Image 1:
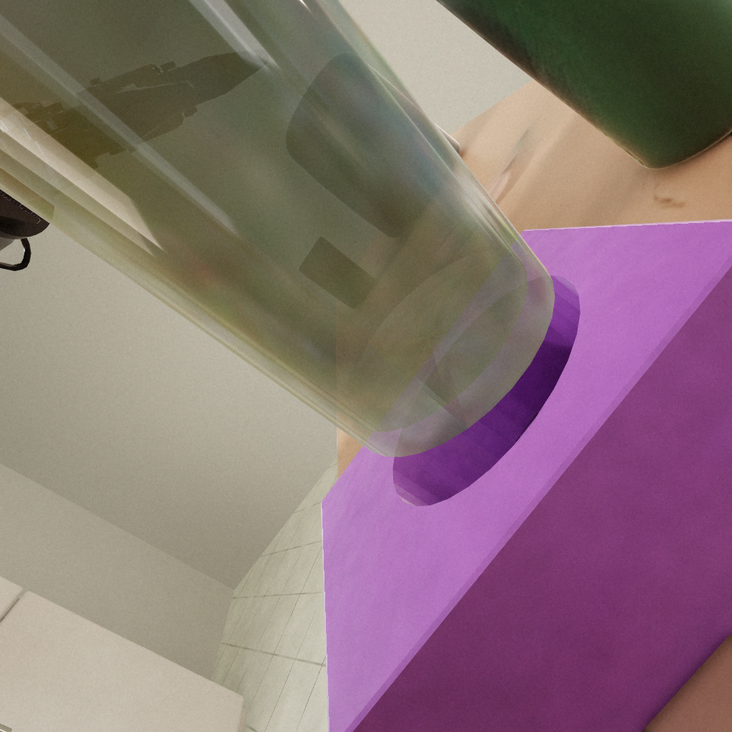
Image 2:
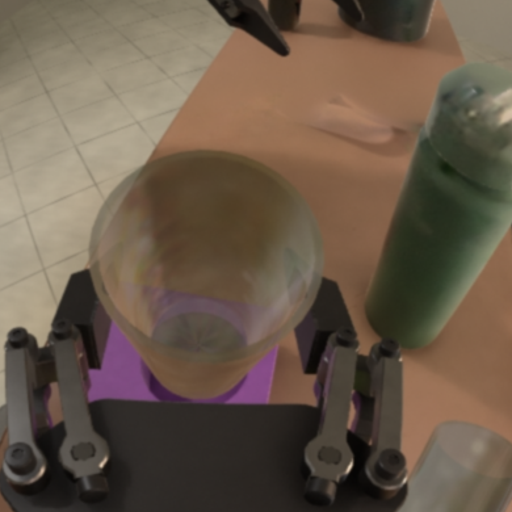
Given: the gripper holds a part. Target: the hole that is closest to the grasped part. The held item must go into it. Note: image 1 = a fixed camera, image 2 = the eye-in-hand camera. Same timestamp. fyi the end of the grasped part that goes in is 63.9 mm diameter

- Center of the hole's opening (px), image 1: (473, 385)
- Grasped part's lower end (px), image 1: (442, 350)
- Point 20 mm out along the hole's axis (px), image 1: (410, 340)
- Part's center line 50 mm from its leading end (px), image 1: (294, 208)
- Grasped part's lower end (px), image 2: (198, 347)
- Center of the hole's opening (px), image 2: (194, 359)
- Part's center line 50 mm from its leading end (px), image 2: (200, 323)
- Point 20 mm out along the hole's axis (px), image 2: (192, 344)
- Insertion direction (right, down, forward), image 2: [0.03, 0.56, 0.83]
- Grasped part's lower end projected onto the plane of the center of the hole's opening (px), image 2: (199, 355)
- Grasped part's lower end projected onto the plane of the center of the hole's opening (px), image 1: (476, 374)
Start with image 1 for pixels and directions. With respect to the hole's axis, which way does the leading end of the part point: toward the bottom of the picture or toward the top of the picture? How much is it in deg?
Down, 7°
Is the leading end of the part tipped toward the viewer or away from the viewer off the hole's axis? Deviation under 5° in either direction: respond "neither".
Away
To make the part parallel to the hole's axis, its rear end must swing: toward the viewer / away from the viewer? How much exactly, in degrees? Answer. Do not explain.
Away, 12°
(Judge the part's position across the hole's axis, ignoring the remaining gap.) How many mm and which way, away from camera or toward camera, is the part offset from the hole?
3.2 mm away from the camera.
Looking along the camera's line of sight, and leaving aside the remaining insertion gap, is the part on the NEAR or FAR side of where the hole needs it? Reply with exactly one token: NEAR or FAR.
FAR
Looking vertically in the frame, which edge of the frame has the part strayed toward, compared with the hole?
The top edge
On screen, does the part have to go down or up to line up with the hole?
Down
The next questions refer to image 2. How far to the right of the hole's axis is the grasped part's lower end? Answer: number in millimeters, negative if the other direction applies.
+3.6
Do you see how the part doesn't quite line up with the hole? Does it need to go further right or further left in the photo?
It needs to go further left.
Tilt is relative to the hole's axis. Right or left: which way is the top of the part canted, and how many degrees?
Right, 3 degrees
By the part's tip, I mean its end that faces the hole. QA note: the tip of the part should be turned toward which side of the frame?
Right
